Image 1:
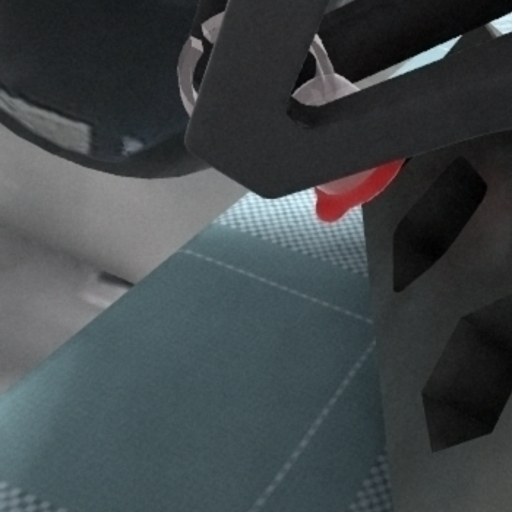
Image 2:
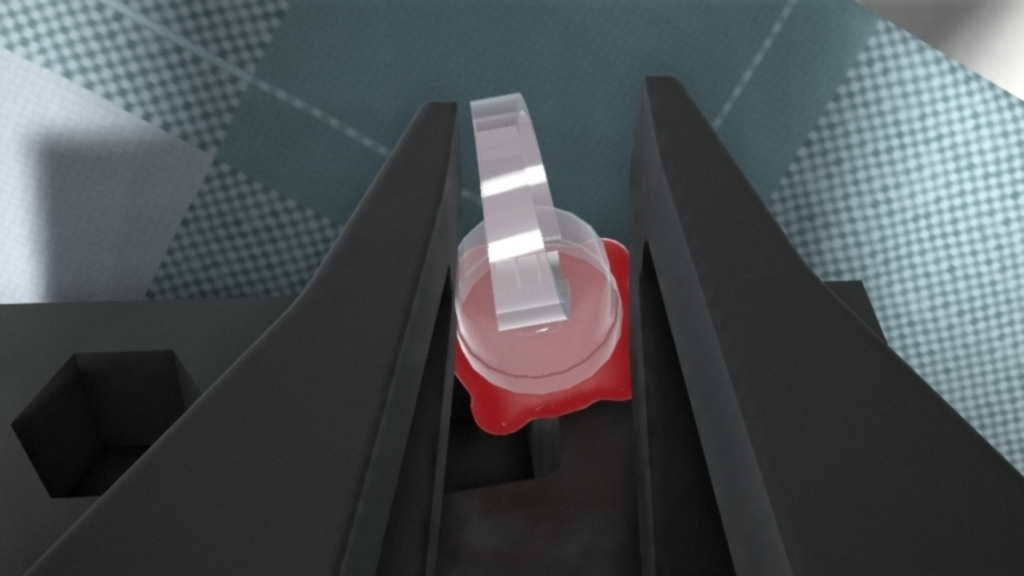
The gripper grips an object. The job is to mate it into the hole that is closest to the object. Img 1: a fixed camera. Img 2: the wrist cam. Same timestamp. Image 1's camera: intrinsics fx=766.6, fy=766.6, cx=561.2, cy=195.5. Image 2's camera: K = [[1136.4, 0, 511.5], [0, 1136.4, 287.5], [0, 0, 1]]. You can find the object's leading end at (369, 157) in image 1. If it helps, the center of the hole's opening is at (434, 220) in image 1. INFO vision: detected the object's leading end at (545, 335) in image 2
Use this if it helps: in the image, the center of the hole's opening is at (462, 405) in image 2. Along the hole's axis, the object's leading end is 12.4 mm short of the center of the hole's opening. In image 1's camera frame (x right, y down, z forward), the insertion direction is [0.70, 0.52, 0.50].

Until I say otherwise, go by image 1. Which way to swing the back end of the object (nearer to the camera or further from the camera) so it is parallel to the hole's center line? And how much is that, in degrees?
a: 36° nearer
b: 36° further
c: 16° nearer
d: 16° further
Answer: d

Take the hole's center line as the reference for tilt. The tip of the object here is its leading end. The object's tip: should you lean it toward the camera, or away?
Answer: toward

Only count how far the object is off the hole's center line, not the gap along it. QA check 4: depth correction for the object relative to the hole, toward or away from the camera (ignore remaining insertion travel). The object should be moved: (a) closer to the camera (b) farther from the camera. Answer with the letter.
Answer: a

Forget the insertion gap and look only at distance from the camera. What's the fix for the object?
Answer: Move it toward the camera.
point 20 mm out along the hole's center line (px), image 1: (328, 152)
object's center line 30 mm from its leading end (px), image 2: (504, 154)
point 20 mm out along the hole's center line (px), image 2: (475, 289)
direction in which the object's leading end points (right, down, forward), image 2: [0.14, 0.53, 0.84]
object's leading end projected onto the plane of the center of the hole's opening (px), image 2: (532, 403)
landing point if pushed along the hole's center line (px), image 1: (429, 197)

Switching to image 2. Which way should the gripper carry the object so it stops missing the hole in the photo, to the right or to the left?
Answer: It should carry it to the left.

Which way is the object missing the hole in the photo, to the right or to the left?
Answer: It's missing it to the right.
